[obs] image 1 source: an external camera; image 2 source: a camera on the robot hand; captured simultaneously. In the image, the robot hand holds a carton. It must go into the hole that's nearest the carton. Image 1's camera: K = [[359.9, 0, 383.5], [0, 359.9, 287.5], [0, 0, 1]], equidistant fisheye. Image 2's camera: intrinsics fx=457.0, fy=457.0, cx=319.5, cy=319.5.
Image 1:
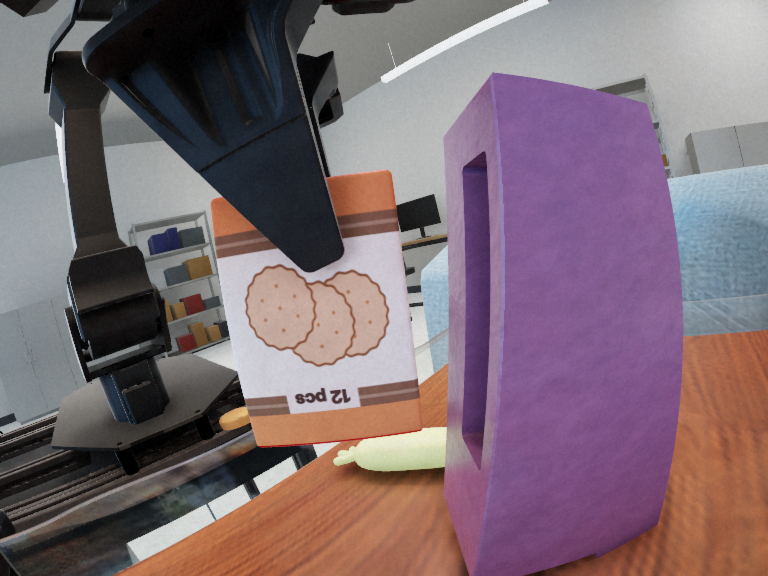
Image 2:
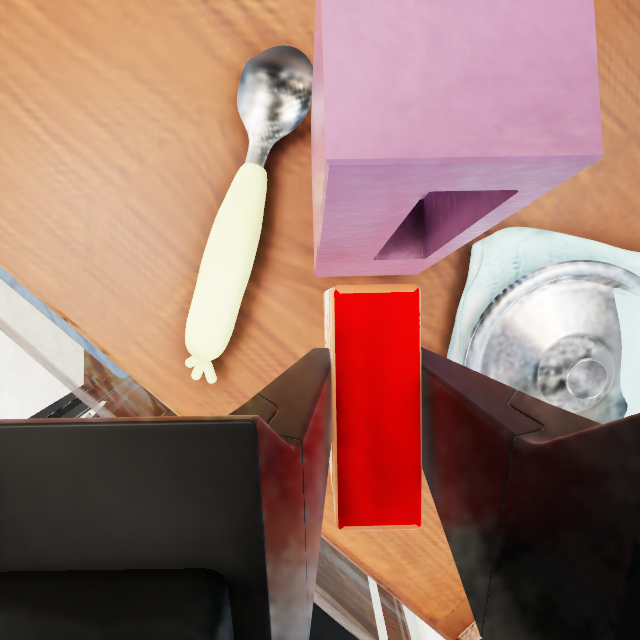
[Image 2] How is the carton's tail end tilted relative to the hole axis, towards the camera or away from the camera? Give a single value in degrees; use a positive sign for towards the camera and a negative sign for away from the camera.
-6
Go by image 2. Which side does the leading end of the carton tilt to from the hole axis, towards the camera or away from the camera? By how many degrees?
6° towards
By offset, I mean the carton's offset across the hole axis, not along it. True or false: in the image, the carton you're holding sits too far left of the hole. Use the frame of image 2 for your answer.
True
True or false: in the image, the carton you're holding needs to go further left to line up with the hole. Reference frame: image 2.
False
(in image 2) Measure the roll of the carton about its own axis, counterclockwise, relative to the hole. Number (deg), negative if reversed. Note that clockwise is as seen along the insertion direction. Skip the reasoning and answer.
1
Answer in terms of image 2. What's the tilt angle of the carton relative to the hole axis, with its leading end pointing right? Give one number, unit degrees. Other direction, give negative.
1
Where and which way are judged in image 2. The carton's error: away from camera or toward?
Toward the camera.
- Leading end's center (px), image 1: (406, 303)
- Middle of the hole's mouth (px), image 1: (476, 317)
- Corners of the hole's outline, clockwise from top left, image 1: (462, 167), (485, 149), (480, 472), (461, 435)
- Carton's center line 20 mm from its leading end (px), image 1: (334, 313)
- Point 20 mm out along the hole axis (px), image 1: (390, 322)
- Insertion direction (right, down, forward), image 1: [1.00, -0.04, 0.05]
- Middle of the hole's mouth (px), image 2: (425, 235)
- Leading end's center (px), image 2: (358, 288)
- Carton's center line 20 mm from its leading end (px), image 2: (359, 361)
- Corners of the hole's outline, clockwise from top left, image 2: (425, 191), (521, 189), (425, 258), (372, 260)
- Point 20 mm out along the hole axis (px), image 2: (428, 307)
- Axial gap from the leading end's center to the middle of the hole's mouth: 0.0142 m
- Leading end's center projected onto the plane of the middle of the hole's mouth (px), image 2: (356, 235)
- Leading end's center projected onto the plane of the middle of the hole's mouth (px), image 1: (456, 301)
